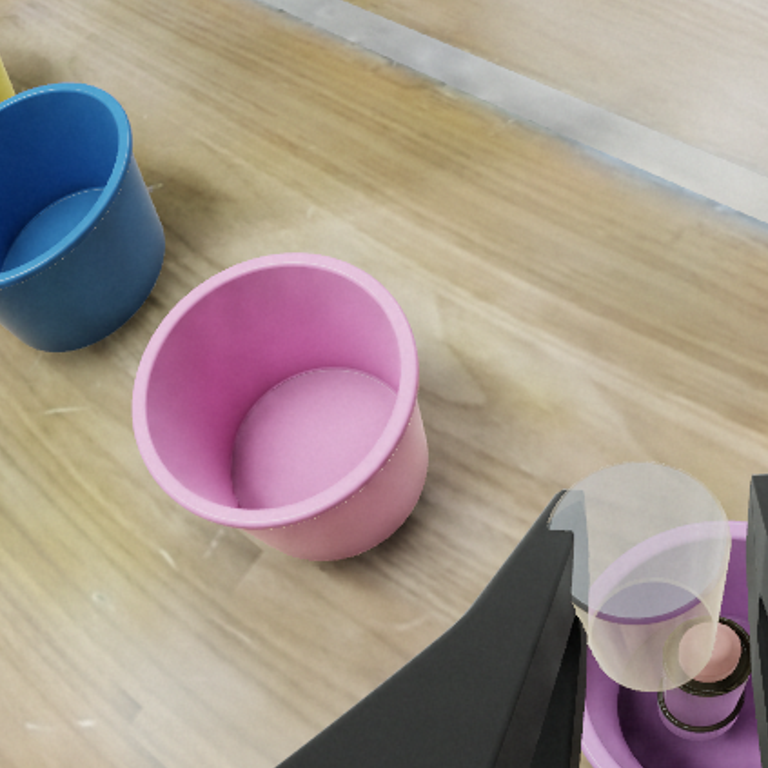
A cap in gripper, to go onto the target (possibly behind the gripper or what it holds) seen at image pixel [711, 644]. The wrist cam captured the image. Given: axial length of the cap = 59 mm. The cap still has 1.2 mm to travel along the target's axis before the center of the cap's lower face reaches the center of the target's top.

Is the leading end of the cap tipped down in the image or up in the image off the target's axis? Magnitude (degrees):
up, 2.2 degrees
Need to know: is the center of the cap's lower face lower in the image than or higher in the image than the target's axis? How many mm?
higher, 1.1 mm
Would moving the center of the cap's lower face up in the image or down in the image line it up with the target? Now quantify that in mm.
down, 1.1 mm
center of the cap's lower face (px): (652, 636)
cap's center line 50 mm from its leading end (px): (646, 558)
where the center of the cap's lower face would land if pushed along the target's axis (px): (652, 637)
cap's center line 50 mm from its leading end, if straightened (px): (651, 543)
